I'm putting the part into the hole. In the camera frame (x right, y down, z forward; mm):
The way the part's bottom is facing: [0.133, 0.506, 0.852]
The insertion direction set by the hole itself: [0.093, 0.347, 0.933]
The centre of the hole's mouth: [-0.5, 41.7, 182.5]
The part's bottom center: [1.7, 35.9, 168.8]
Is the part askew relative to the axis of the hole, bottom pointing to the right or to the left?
right

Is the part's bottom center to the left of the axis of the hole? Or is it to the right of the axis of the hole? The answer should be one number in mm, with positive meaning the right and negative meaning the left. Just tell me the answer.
3.6

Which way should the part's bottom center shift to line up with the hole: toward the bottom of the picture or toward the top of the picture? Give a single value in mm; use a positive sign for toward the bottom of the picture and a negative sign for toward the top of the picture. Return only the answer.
0.7

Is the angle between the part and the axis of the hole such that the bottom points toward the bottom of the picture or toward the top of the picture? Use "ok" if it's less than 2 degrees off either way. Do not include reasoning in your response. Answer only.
down
